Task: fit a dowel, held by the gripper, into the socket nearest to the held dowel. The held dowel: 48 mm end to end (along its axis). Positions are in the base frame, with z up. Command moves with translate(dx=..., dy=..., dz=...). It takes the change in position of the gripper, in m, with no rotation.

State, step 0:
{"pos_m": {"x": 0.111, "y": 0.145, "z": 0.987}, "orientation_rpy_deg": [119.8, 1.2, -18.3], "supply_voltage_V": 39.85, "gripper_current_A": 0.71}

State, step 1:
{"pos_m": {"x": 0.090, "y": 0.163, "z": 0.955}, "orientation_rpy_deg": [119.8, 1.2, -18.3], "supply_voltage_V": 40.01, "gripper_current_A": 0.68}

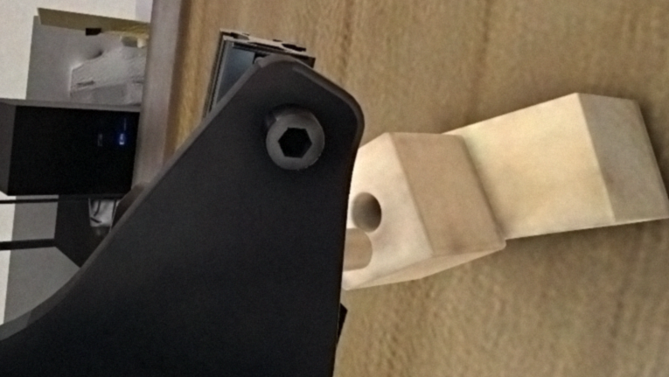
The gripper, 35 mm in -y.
translate(dx=0.000, dy=-0.035, dz=0.000)
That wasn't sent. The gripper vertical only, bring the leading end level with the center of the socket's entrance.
translate(dx=0.000, dy=0.000, dz=-0.007)
